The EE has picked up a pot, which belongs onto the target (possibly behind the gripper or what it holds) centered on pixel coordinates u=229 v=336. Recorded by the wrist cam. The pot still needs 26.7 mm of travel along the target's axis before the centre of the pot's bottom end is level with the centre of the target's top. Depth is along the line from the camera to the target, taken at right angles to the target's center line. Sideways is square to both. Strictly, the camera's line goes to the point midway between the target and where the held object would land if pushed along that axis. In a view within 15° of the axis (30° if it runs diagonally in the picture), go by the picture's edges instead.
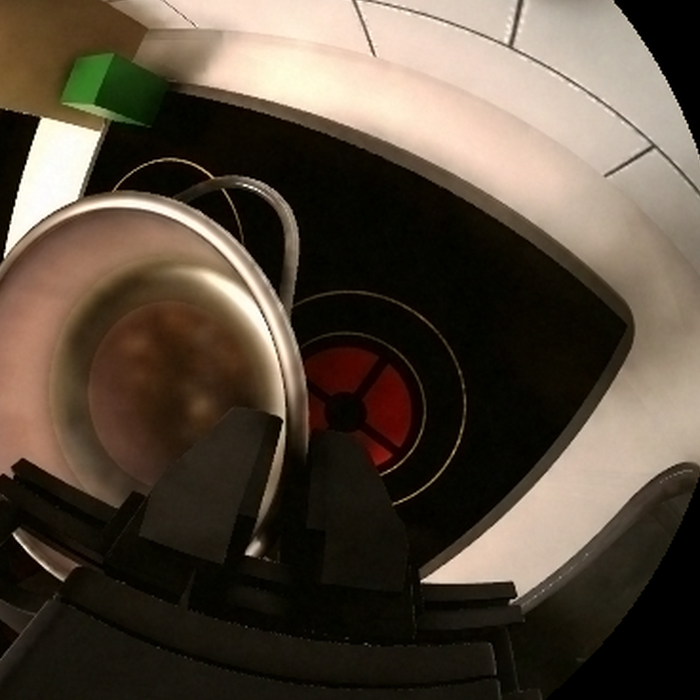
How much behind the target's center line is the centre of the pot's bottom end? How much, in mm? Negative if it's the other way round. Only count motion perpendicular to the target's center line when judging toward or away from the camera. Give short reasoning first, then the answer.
Leading end at (162, 397), target at (229, 336)
Gap along the axis ≈ 26.7 mm
Pushed straight on, it lands at (202, 380)
Its miss has a component of 41.1 px away from the viewer
Scale that way ≈ 1.82 px/mm
Offset = 41.1 / 1.82 = 22.6 mm
=> 22.6
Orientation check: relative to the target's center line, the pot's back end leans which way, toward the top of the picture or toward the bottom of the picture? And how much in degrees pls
8° up
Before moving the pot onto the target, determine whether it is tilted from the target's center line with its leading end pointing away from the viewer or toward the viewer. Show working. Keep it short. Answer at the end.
If it were straight, the pot would be seen about 47° from end-on
It's seen about 29° from end-on
Its back end leans 47 - 29 = 18° toward the viewer, so its leading end points away from the viewer
=> Away
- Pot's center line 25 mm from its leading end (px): (127, 402)
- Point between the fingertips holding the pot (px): (288, 453)
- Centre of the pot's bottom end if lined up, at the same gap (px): (190, 347)
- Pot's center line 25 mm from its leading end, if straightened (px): (114, 416)
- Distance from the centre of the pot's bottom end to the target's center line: 26.8 mm
